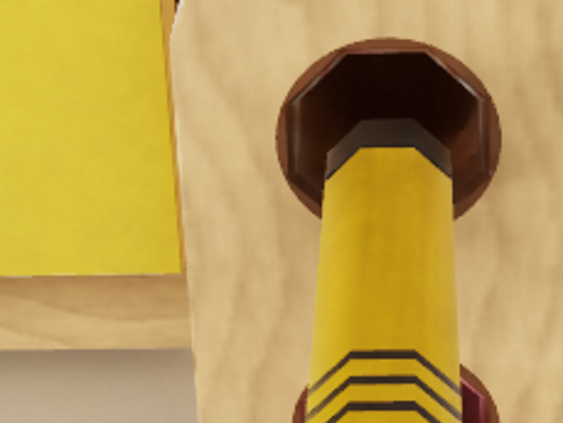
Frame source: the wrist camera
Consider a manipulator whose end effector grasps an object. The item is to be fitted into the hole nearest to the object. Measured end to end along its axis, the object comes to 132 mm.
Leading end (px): (389, 170)
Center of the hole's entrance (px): (388, 141)
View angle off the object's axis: 26.2°
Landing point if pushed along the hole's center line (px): (389, 153)
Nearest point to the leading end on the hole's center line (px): (388, 158)
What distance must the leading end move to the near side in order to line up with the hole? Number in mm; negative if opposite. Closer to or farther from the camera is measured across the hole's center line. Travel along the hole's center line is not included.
2
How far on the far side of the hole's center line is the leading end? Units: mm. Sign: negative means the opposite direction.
2
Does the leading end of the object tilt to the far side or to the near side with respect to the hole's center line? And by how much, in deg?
Far side, 1.0°
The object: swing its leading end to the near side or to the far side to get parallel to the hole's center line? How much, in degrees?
Near side, 1.0°
